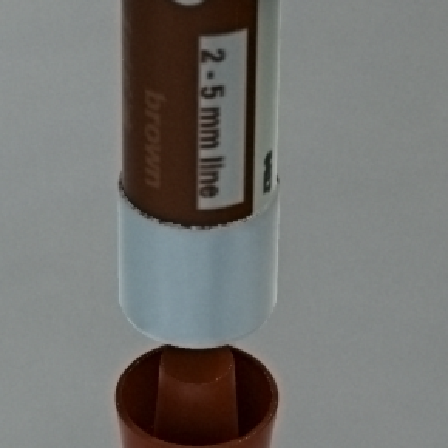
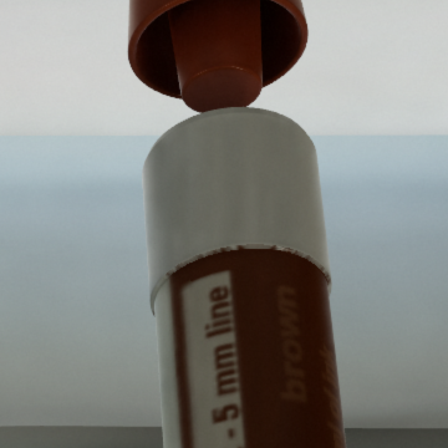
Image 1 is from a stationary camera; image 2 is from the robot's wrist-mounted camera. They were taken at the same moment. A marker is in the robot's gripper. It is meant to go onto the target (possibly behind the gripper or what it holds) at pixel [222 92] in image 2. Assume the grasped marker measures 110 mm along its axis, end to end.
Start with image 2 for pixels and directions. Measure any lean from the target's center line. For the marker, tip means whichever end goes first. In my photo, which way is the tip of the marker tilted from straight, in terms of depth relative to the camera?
Away from the camera
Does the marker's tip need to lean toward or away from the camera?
It needs to lean toward the camera.
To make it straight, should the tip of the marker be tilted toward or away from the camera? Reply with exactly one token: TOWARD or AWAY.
TOWARD
